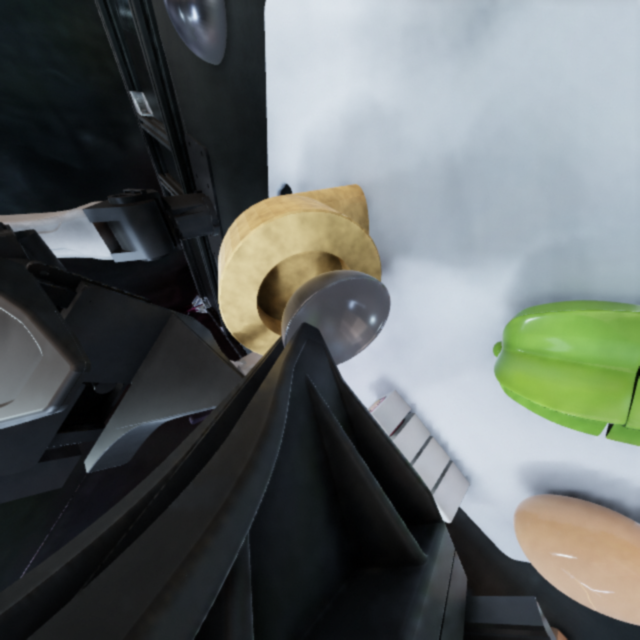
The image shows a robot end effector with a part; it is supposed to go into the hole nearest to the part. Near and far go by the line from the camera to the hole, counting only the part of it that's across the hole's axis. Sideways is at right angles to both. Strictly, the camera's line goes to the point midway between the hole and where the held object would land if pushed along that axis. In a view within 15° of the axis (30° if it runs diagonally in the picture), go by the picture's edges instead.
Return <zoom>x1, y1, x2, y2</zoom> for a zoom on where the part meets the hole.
<zoom>200, 150, 430, 380</zoom>
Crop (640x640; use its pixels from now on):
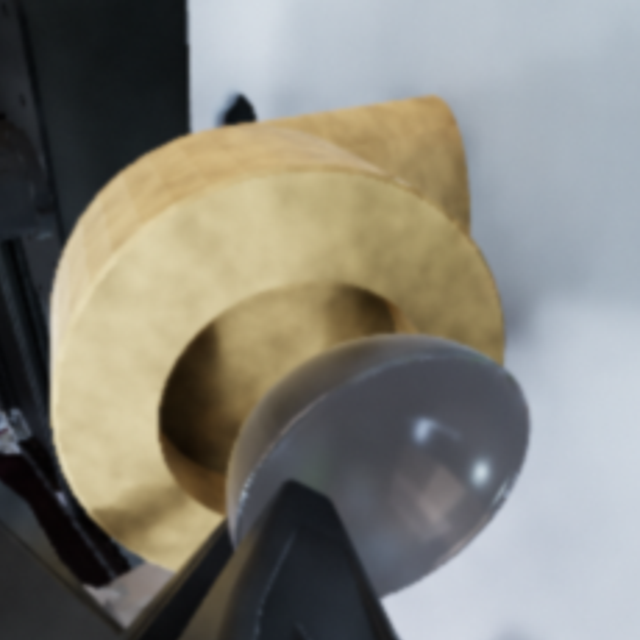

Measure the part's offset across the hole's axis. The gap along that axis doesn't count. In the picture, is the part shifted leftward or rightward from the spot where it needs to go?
It's shifted rightward.

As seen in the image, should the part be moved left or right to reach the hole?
Left

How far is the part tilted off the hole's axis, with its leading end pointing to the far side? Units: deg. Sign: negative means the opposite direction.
-5.1

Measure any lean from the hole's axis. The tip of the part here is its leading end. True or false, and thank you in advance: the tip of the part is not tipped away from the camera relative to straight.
True

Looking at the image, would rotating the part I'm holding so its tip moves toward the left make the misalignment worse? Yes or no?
Yes

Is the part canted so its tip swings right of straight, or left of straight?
Left
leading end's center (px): (326, 408)
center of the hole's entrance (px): (304, 417)
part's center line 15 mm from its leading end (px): (361, 456)
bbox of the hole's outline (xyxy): [157, 281, 432, 524]
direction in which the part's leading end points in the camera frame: [-0.41, -0.61, 0.67]

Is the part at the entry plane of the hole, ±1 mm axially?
yes
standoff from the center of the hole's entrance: 0.7 mm
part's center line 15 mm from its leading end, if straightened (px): (355, 454)
